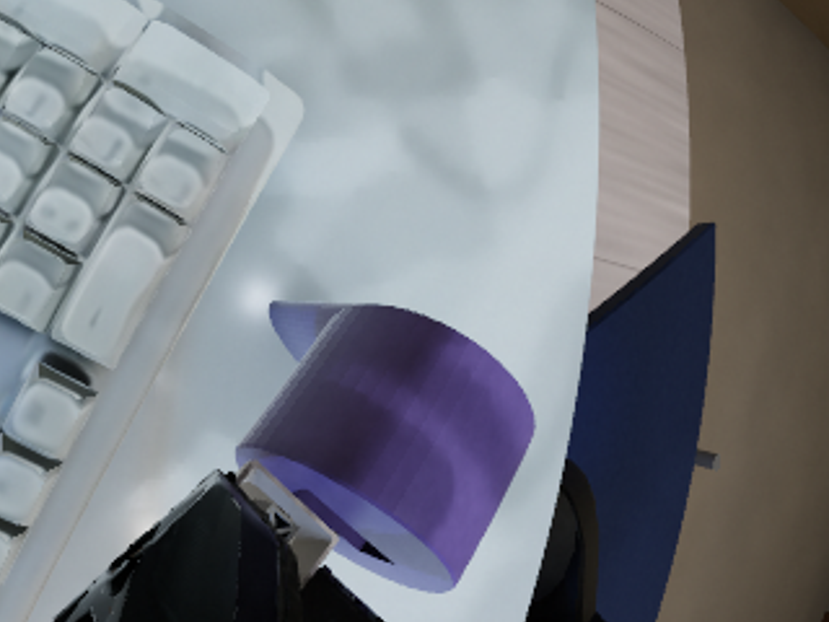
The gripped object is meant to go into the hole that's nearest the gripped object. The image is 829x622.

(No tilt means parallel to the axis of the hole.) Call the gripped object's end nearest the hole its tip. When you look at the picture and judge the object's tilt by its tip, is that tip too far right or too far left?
The tip is too far right.
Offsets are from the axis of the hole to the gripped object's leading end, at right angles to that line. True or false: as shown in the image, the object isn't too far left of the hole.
False
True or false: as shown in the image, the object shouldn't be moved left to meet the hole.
True
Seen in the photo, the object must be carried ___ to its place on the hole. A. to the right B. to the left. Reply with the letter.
A
